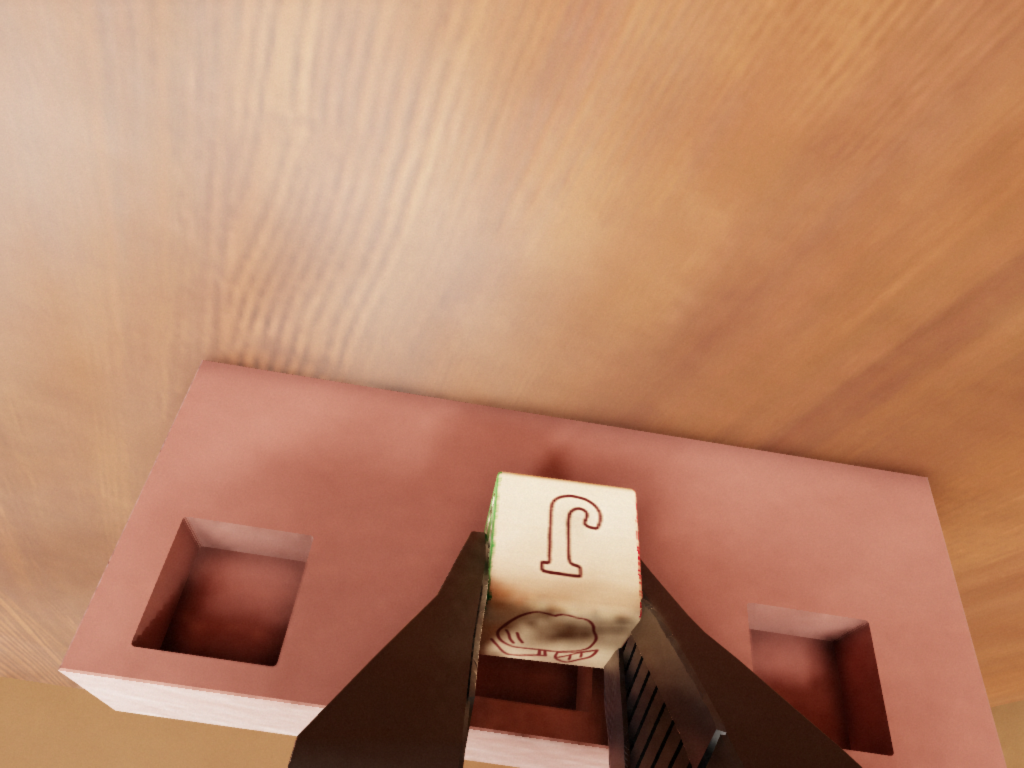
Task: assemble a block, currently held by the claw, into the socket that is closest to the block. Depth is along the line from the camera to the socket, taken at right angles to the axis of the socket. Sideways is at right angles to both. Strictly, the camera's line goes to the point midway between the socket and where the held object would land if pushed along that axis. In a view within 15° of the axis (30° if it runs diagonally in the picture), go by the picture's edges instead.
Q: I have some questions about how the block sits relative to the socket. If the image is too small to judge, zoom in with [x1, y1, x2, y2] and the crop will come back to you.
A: [350, 400, 700, 750]
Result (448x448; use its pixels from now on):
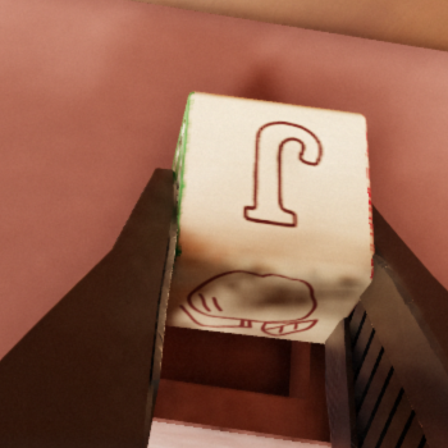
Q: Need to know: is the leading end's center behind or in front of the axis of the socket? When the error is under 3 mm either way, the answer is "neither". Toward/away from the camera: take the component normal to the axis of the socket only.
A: Behind
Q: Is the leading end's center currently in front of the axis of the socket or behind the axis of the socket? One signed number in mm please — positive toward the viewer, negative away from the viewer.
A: -7.1
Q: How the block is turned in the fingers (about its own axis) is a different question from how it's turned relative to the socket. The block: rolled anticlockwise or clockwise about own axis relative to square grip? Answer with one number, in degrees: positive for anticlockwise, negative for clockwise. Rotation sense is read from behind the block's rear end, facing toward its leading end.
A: 1
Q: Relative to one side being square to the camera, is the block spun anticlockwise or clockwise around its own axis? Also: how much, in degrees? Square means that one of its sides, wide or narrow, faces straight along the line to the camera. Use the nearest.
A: Anticlockwise, 19 degrees
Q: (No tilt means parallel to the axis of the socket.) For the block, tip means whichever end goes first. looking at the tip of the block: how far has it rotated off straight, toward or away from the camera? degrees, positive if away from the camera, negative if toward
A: -5°
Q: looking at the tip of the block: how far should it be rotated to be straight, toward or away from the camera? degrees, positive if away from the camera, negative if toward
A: +5°
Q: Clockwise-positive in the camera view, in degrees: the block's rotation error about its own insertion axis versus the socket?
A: -2°
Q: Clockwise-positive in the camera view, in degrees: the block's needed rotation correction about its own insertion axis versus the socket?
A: 2°
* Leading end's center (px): (245, 255)
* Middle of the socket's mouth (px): (227, 297)
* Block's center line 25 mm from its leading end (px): (272, 190)
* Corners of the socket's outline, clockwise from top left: (153, 204), (314, 229), (308, 400), (128, 374)
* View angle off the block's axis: 26 degrees
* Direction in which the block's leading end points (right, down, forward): [-0.14, 0.64, 0.75]
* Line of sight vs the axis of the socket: 19 degrees
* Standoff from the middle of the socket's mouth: 3.8 mm
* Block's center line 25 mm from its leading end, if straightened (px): (270, 201)
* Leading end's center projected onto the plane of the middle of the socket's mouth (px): (242, 262)
